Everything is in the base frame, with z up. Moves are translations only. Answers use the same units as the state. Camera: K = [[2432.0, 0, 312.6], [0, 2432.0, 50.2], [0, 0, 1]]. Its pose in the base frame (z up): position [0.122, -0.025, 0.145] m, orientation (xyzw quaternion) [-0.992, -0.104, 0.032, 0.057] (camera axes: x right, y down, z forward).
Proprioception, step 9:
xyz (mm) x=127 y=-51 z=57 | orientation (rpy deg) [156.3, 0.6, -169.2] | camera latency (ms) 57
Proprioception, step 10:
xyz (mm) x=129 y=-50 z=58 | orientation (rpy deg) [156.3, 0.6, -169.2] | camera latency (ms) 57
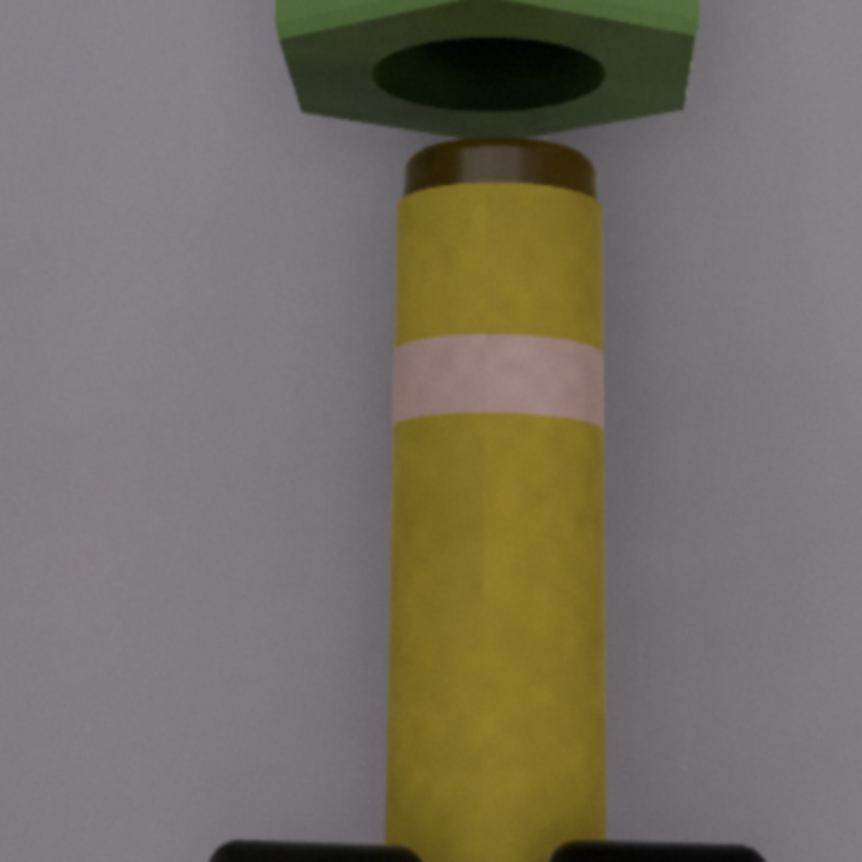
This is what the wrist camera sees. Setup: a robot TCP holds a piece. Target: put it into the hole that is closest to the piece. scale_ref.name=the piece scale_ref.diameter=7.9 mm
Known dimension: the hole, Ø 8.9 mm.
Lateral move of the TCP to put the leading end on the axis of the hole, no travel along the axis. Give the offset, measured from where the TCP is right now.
x=-1 y=0 z=2

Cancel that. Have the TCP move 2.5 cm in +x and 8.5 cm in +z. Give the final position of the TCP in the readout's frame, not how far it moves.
x=154 y=-50 z=143

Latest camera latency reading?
57 ms

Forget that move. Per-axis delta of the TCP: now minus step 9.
x=2 y=1 z=1
